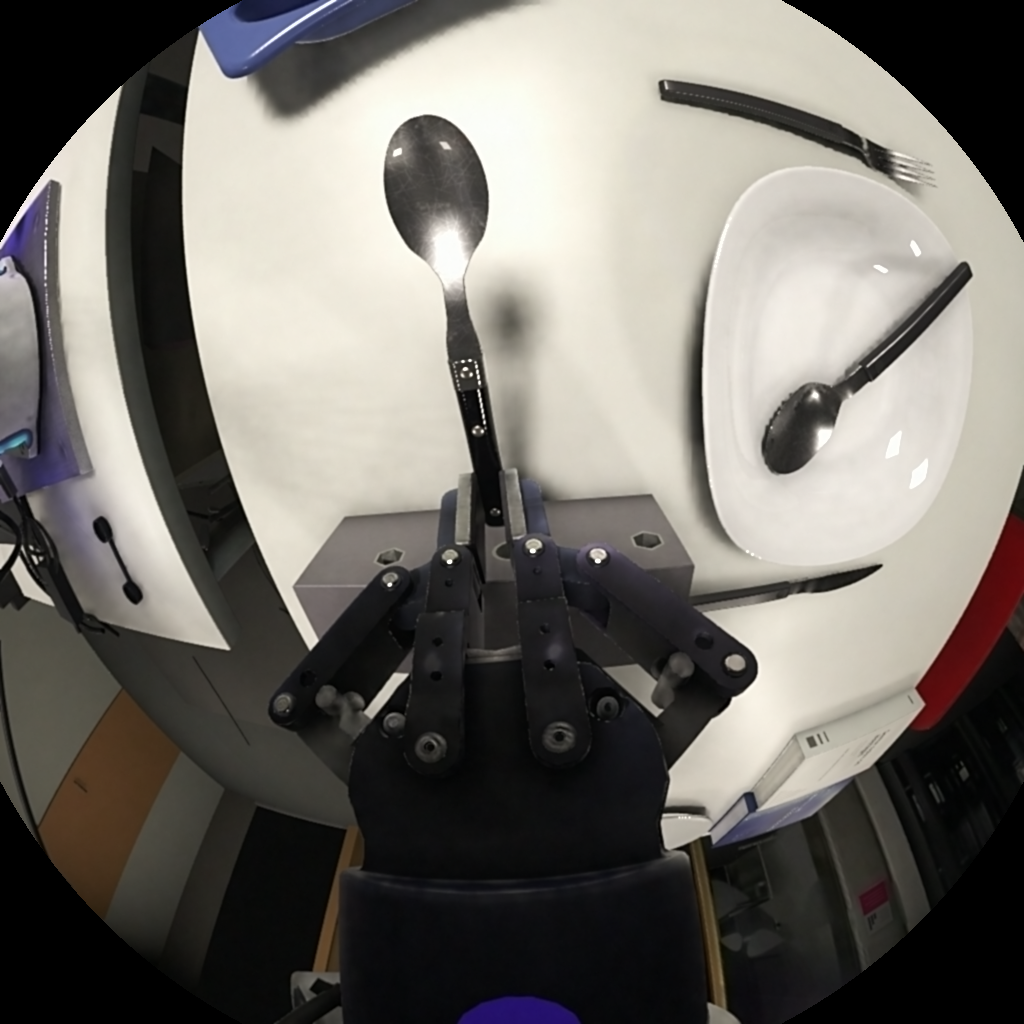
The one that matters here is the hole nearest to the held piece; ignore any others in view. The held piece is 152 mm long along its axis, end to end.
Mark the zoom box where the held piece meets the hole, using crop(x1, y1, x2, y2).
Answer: crop(370, 370, 580, 580)
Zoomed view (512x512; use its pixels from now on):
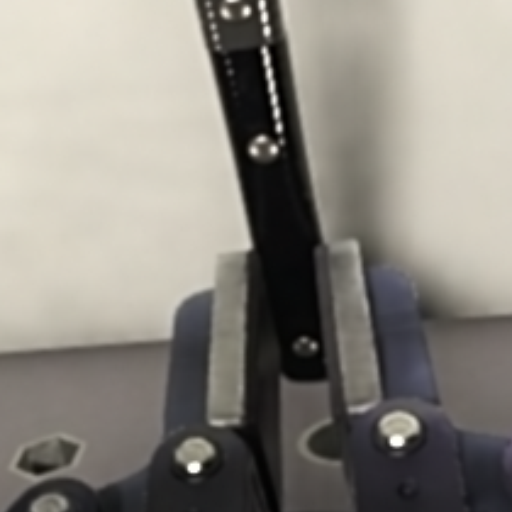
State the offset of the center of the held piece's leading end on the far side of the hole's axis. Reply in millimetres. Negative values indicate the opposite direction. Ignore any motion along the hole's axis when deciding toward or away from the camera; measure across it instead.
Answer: 3.6
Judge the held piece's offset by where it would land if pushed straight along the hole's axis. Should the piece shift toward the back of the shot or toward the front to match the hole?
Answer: Toward the front
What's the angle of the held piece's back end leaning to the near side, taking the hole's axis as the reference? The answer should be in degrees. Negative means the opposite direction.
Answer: 19
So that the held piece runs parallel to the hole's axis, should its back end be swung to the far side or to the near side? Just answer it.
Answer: far side
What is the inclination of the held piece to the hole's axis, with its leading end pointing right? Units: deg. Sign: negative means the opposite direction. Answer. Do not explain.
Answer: 2
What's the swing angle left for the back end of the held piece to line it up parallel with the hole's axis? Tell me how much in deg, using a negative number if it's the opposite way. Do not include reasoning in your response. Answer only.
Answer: -2
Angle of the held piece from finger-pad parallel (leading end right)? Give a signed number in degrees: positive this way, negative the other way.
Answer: 0
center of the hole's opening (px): (354, 439)
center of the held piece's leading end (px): (315, 377)
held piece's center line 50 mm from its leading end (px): (268, 144)
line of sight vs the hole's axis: 57°
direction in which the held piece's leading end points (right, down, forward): [0.11, 0.68, 0.72]
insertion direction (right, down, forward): [0.10, 0.88, 0.46]
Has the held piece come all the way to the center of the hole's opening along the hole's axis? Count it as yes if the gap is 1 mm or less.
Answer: no
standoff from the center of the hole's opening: 11.6 mm
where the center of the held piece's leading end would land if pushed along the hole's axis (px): (322, 432)
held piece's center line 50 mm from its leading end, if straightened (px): (280, 100)
